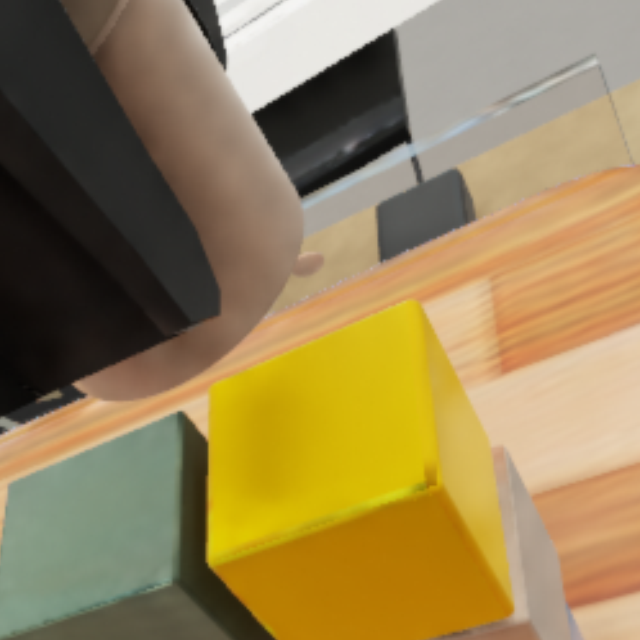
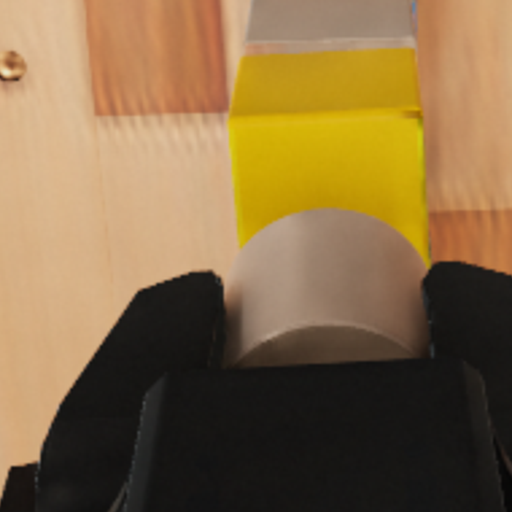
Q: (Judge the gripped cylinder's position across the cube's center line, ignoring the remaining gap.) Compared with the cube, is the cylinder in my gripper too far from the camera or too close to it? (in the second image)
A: It's too far from the camera.
